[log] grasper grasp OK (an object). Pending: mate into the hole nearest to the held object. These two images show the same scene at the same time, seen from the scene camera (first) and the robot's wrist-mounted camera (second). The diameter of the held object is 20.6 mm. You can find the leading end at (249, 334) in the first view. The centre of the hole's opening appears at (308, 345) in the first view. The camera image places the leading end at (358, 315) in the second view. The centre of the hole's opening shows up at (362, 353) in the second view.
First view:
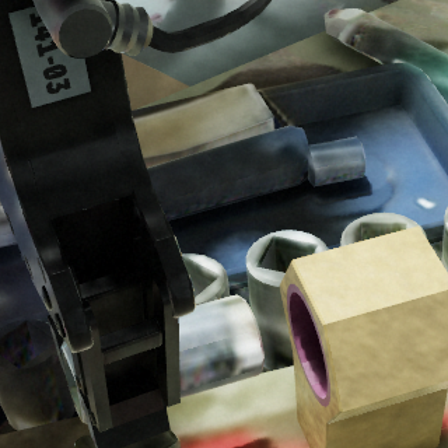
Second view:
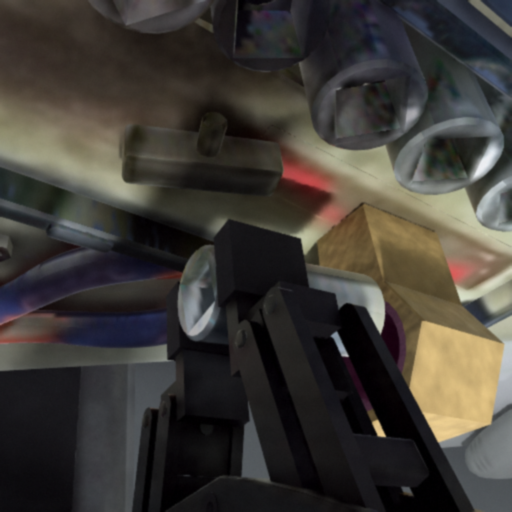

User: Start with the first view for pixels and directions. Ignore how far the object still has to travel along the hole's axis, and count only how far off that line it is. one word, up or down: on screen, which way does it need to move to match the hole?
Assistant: down

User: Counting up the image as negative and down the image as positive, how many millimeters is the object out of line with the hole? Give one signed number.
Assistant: -6 mm

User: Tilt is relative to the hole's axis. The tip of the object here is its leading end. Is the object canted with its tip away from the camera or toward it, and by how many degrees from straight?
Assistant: Tip away from the camera, 5°

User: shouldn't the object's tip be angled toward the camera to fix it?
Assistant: yes

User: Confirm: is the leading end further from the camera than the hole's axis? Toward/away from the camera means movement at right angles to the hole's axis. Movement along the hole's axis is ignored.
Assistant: Yes

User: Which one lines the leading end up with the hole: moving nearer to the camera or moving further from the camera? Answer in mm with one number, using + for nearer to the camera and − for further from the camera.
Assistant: 10
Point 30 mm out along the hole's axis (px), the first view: (188, 379)
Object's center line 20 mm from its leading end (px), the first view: (173, 355)
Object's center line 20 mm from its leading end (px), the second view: (292, 306)
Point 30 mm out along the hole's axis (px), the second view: (272, 332)
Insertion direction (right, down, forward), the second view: [0.82, 0.25, 0.51]
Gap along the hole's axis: 11 mm
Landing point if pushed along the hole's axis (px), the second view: (390, 324)
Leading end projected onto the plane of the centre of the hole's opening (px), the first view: (292, 322)
